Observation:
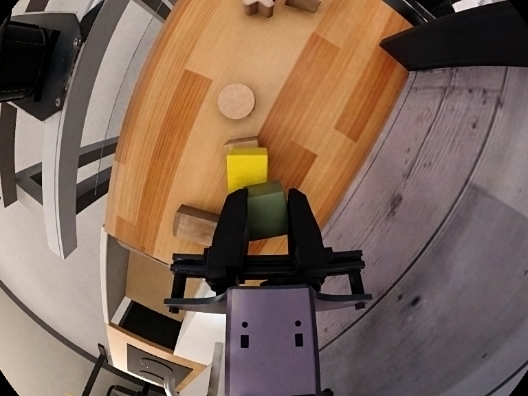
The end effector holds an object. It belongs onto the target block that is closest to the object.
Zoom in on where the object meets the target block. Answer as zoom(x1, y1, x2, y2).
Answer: zoom(180, 110, 330, 260)
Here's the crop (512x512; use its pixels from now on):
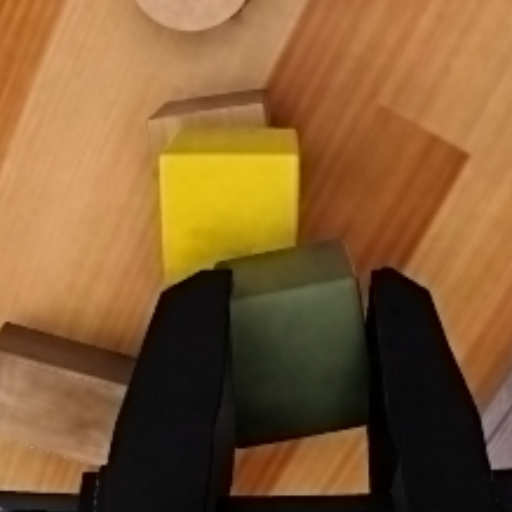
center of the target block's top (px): (229, 222)
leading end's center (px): (291, 313)
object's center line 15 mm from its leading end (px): (292, 341)
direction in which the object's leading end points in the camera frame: [-0.01, -0.33, 0.94]
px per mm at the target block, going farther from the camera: 4.8
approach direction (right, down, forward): [-0.01, -0.39, 0.92]
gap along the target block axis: 3.6 mm
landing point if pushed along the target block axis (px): (290, 306)
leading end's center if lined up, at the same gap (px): (228, 228)
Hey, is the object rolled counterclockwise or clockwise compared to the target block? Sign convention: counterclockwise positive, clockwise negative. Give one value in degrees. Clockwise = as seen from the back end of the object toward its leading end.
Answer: 11
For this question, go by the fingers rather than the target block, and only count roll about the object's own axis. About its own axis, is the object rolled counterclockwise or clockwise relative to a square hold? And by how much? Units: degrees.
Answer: 10 deg counterclockwise
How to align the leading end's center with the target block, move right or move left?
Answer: left
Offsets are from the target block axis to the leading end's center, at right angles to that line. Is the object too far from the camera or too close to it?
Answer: Too far from the camera, by 17.4 mm.
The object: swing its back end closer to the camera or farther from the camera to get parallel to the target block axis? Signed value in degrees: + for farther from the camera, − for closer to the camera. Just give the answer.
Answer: 4
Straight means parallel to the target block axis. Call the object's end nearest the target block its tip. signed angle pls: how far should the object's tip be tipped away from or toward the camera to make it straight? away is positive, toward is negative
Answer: -4°
